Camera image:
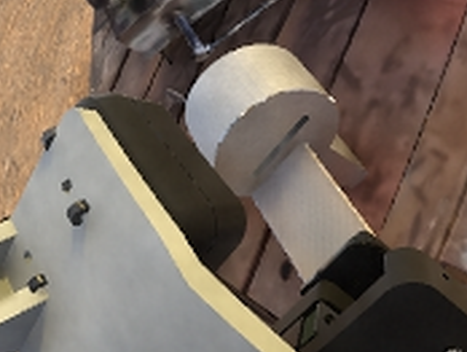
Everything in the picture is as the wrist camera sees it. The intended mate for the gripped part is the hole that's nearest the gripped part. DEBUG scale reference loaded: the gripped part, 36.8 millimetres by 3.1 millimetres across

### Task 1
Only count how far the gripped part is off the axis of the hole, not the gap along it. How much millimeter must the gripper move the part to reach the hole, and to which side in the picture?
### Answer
6.4 mm to the right
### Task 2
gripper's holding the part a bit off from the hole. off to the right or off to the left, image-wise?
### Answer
to the left
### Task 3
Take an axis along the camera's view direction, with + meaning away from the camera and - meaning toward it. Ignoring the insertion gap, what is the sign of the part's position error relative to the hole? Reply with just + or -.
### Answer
+
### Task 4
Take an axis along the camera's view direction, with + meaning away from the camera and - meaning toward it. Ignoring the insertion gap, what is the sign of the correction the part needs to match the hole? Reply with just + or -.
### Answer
-
